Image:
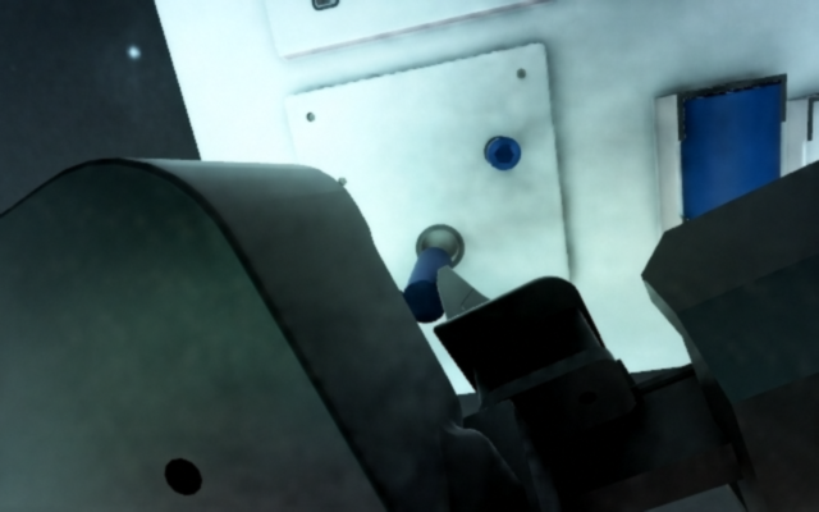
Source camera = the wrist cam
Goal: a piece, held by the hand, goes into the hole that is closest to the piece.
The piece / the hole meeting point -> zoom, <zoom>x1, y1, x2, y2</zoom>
<zoom>360, 190, 490, 320</zoom>
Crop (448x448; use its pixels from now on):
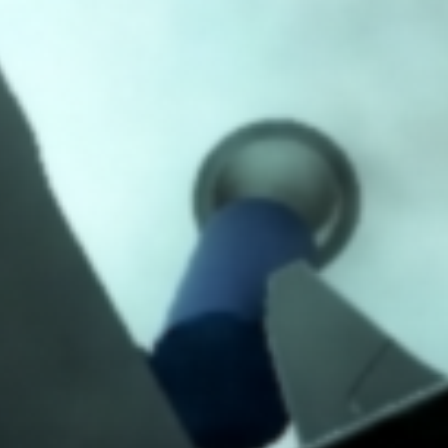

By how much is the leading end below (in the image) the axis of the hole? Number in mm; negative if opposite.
+6.6

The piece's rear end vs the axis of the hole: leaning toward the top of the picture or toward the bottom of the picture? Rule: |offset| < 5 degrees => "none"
none
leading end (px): [256, 256]
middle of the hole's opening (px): [276, 202]
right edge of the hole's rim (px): [341, 203]
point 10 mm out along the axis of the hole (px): [275, 221]
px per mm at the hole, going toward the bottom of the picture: 7.3

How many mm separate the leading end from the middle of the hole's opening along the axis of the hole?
Can't tell exactly when looking along the axis: probably 0 to 16 mm. A side view would settle it.
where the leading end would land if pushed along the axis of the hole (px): [257, 249]
